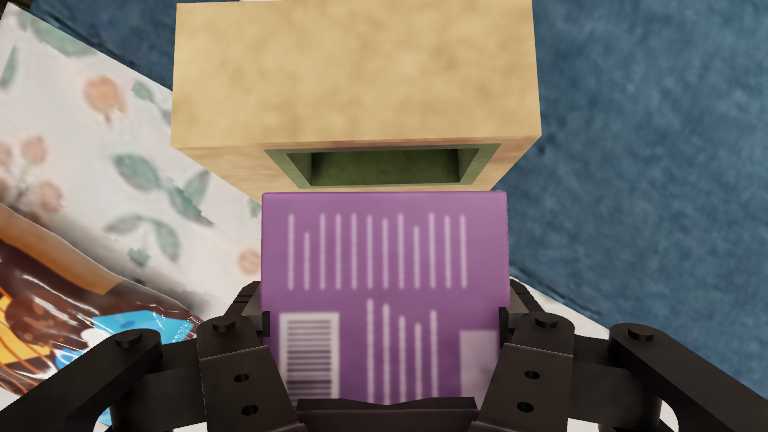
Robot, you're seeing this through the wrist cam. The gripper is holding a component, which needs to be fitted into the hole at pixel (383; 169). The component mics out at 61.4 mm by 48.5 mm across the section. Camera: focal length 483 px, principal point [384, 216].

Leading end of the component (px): [382, 202]
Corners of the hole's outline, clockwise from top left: [285, 153], [480, 148], [459, 182], [311, 186]
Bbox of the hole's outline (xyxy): [285, 148, 480, 186]
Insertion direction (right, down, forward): [-0.02, -0.99, 0.15]
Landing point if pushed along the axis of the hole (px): [381, 144]

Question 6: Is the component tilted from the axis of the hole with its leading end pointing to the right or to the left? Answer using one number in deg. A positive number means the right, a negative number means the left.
1

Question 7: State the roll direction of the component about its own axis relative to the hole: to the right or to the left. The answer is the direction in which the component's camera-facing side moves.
Right

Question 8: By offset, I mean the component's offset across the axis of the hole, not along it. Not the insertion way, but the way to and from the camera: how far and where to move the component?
31.7 mm farther from the camera

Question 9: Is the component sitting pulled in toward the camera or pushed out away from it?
Pulled in toward the camera, 31.7 mm.

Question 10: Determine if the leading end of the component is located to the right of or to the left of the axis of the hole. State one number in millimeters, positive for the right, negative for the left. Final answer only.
-0.6

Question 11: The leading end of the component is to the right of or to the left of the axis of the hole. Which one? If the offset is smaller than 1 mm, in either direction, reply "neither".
neither

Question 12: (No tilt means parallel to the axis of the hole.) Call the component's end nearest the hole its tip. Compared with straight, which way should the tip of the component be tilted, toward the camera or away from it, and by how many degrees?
Away from the camera, 4°

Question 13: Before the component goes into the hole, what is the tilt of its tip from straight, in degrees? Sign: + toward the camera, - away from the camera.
+4°
